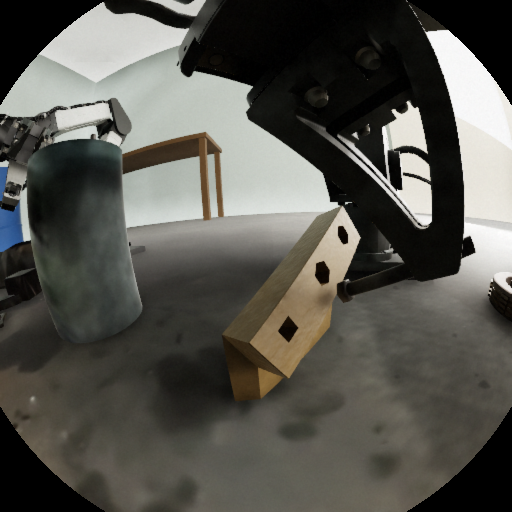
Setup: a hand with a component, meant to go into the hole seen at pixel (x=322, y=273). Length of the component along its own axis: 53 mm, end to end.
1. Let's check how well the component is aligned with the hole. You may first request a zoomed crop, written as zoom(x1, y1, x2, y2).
zoom(300, 210, 460, 370)
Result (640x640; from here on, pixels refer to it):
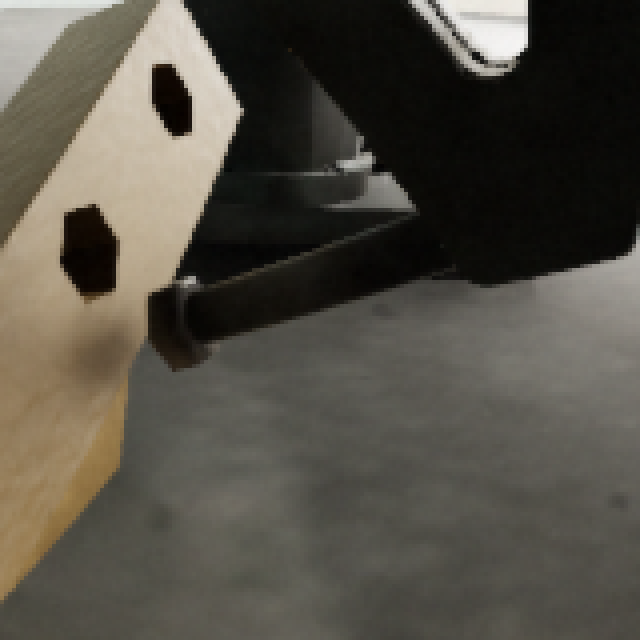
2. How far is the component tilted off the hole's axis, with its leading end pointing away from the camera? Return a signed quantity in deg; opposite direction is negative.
1
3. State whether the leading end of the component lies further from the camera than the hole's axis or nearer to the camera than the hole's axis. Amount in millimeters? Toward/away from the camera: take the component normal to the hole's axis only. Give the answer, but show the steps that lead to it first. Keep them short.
Leading end at (166, 328), hole at (91, 252)
Gap along the axis ≈ 4.4 mm
Pushed straight in, it lands at (131, 331)
Its miss has a component of 30.9 px further from the camera
Scale that way ≈ 5.68 px/mm
Offset = 30.9 / 5.68 = 5.4 mm
=> further, 5.4 mm
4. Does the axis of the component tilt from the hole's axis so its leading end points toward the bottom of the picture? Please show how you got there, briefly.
Leading end at (166, 328)
20 mm back along its center line: (342, 273)
If it were straight, that would be at (350, 305)
The difference has a component of 33.1 px toward the top of the picture
At about 11.5 px/mm, that's 33.1 / 11.5 = 2.9 mm
Its back end leans asin(2.9 / 20) = 8° that way, so its leading end points toward the bottom of the picture
=> yes
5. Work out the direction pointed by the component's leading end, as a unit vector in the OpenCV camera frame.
[-0.52, 0.34, 0.79]
